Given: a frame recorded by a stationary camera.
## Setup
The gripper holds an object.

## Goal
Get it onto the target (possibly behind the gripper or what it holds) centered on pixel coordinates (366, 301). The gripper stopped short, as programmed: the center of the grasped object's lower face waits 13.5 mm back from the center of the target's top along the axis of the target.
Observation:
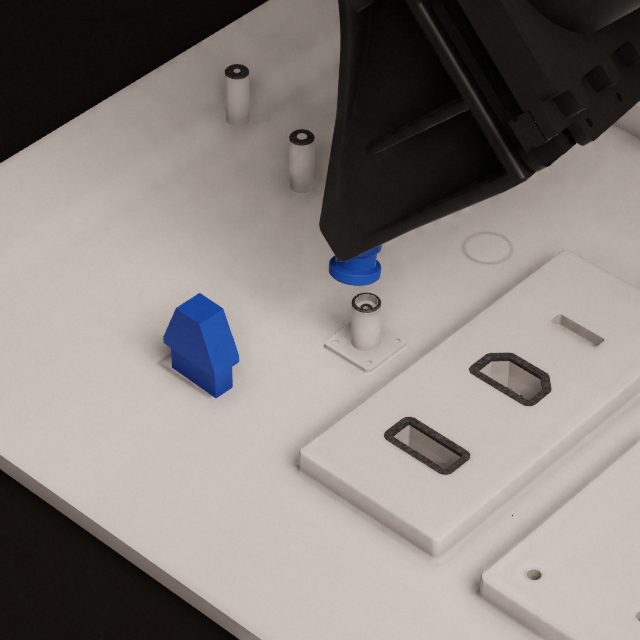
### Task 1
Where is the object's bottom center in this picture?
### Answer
(354, 274)
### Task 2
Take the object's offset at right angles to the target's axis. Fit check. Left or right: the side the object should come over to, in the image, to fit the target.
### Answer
Right
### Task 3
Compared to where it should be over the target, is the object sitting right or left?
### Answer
left
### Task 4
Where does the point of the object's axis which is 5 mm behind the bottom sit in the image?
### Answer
(356, 258)
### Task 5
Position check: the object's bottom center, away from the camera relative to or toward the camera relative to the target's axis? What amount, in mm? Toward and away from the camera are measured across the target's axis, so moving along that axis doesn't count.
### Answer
Toward, 4.0 mm
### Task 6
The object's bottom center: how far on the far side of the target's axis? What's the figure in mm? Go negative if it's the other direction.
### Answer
-4.0
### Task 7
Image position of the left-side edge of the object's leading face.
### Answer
(328, 271)
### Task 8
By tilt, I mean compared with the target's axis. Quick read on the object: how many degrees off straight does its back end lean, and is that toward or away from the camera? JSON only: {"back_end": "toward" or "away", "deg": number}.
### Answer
{"back_end": "away", "deg": 13}
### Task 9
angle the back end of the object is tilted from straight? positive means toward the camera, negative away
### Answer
-13°
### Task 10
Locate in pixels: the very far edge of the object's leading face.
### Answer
(354, 261)
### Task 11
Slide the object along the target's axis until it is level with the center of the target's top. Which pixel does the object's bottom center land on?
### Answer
(353, 310)
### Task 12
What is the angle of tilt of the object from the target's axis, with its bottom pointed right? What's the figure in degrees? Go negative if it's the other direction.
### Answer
-5
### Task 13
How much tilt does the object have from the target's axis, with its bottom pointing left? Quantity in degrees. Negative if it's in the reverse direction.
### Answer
5
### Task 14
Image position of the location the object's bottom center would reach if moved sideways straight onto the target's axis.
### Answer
(367, 265)
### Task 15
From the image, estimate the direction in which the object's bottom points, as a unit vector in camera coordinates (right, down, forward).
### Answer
[-0.10, 0.87, 0.48]
